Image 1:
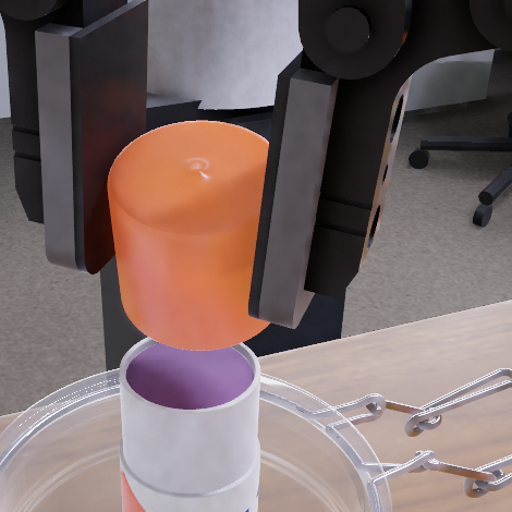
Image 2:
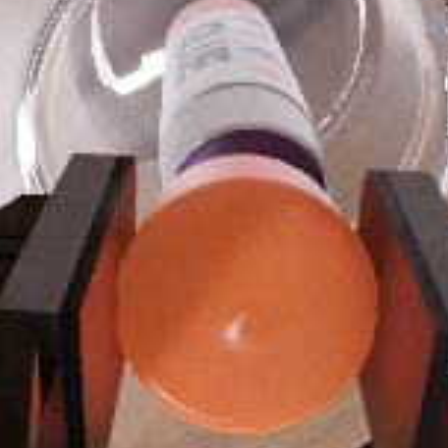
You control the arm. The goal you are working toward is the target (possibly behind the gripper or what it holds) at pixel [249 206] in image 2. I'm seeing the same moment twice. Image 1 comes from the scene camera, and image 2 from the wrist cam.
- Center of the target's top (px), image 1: (190, 367)
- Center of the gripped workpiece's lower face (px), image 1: (202, 288)
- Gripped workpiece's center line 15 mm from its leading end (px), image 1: (199, 221)
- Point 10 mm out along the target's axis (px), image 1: (189, 320)
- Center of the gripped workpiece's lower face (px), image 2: (242, 262)
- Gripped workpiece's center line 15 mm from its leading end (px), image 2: (245, 289)
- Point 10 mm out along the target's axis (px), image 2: (254, 236)
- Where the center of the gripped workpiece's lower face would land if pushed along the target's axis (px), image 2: (234, 209)
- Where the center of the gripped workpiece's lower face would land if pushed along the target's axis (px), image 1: (201, 368)
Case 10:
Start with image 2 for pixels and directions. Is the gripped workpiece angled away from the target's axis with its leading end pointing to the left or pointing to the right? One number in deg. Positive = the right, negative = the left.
0
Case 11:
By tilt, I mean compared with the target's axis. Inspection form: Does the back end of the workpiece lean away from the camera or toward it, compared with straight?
The back end leans 16° toward the camera.
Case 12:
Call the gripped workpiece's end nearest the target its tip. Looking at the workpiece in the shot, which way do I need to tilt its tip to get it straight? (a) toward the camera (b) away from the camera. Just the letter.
a
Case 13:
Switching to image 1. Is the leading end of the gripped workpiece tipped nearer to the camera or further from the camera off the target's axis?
Further
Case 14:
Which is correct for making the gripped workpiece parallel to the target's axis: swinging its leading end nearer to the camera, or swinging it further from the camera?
Nearer
